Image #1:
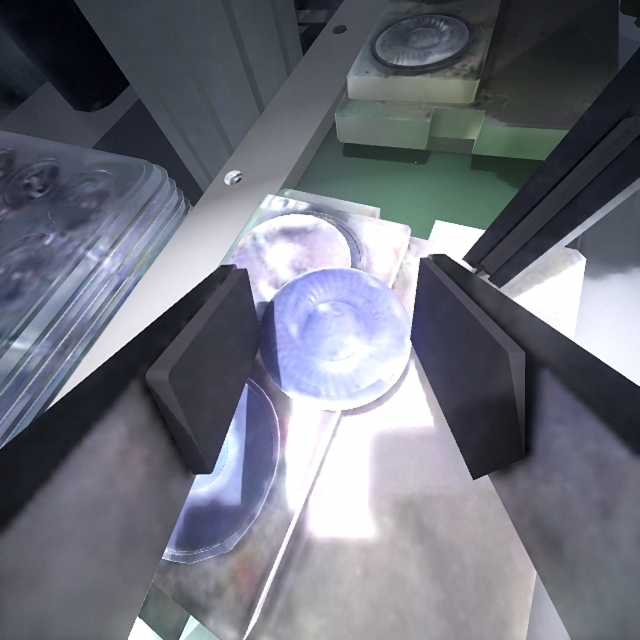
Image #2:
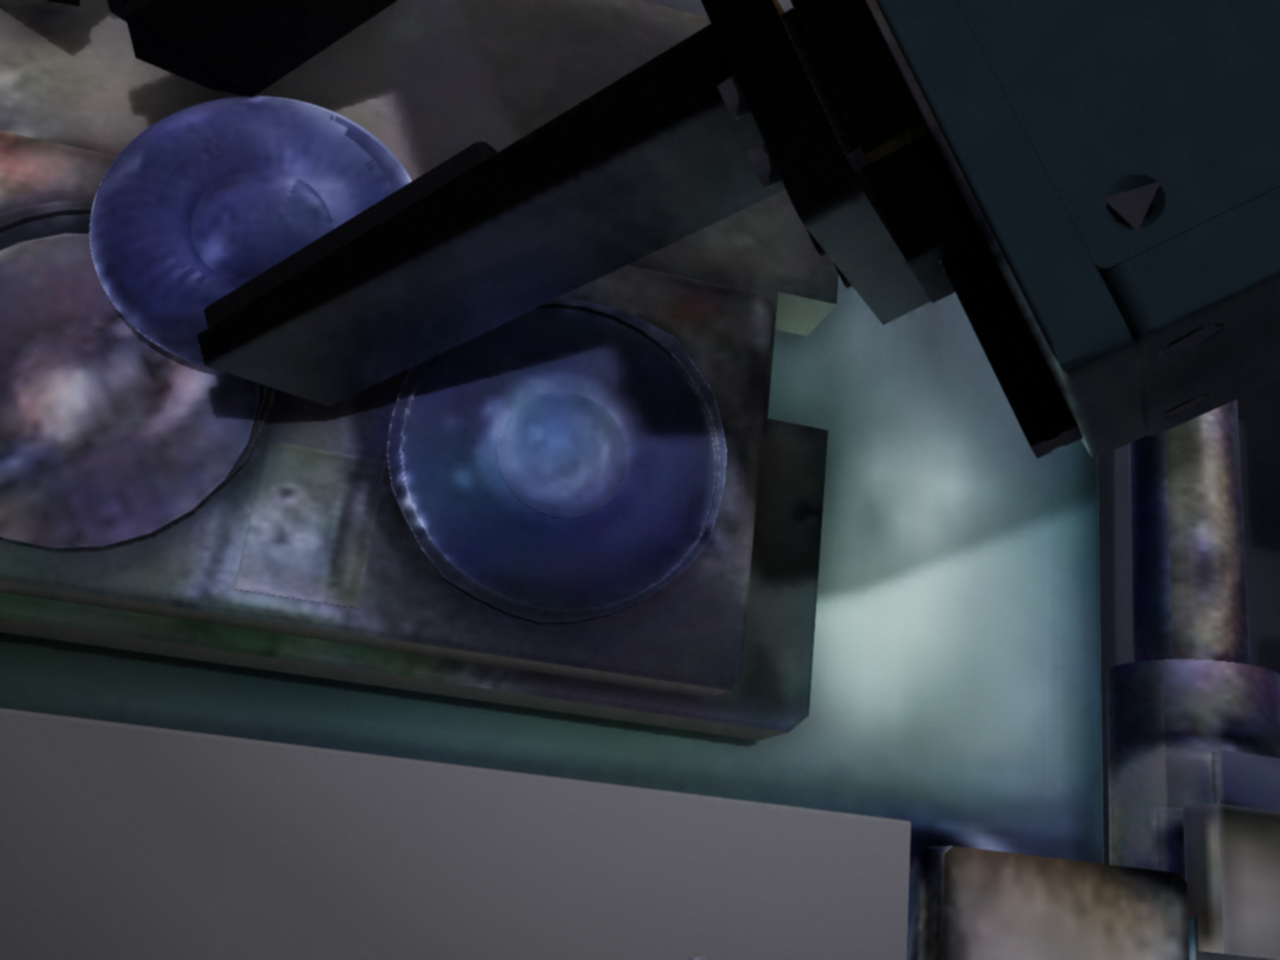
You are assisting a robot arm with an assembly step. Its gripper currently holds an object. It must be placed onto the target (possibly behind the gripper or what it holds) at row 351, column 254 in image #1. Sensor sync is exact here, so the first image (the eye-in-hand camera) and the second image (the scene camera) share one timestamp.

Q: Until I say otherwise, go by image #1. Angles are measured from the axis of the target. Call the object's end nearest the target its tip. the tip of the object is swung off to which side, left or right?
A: left

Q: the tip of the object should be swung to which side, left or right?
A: right

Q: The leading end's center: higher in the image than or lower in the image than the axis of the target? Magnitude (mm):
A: higher, 3.8 mm
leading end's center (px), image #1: (333, 330)
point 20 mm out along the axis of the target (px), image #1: (224, 328)
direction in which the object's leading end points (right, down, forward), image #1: [0.07, 0.40, 0.91]
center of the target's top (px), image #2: (336, 403)
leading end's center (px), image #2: (262, 229)
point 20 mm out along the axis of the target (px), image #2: (337, 349)
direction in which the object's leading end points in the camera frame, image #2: [-0.19, 0.37, 0.91]
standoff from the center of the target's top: 4.1 mm
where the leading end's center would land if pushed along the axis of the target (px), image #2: (264, 243)
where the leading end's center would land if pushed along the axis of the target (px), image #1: (335, 335)

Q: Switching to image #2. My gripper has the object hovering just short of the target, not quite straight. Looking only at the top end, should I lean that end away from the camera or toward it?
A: Toward the camera.

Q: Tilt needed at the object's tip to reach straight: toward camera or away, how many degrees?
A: Away, 5.1°
